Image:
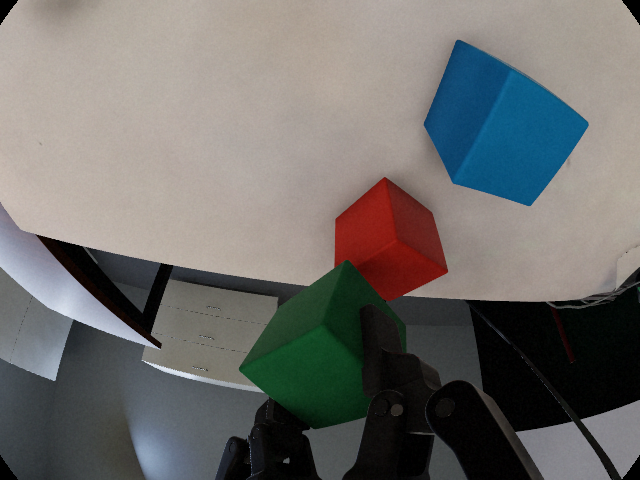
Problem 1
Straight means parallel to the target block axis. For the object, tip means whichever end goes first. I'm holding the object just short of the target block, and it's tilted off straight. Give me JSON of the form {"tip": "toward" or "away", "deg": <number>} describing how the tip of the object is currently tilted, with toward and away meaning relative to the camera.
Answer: {"tip": "away", "deg": 32}

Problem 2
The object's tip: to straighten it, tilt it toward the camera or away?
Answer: Toward, by 32°.

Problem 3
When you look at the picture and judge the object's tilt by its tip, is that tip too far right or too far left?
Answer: The tip is too far right.

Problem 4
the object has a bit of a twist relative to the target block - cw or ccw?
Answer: cw

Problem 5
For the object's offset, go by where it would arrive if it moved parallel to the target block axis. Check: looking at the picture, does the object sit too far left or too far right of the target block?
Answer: Too far left

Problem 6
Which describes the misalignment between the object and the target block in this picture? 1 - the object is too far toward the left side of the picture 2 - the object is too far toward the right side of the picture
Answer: 1
